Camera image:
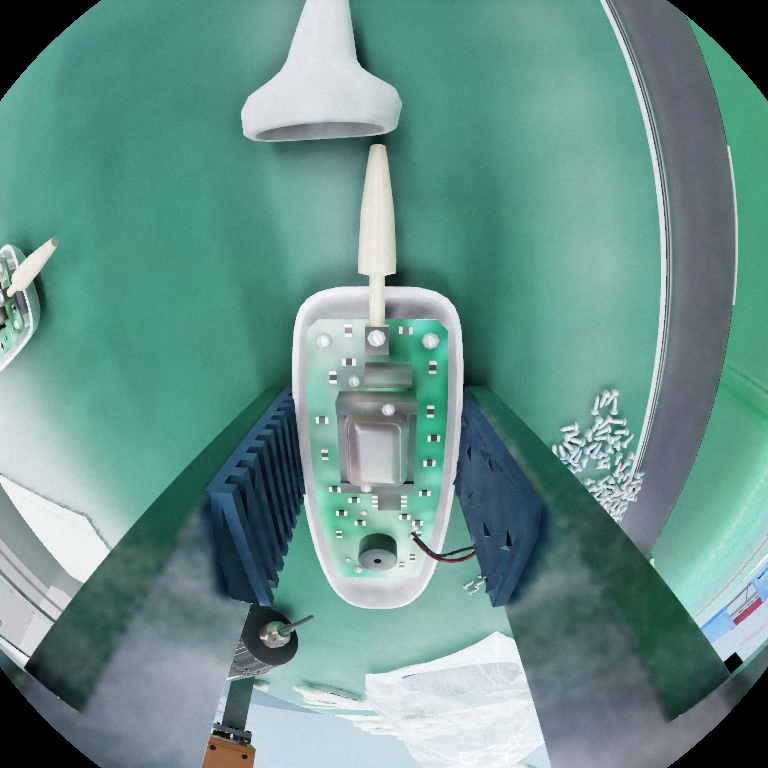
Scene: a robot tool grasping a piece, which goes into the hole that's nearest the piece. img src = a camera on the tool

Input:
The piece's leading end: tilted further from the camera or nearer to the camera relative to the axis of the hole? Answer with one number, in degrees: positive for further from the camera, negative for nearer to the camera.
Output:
9
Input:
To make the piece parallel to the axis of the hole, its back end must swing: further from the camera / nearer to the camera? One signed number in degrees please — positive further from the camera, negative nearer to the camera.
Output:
9
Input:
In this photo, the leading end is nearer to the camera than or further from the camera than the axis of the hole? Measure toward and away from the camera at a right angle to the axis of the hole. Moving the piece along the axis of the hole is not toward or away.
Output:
Further
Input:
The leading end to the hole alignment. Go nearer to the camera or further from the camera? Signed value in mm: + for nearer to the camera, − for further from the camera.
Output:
5.6
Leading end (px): x=377, y=146
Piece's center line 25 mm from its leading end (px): x=377, y=275
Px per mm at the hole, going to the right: 6.0
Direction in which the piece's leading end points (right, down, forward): [0.00, -0.95, -0.30]
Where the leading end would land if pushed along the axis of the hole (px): x=378, y=139
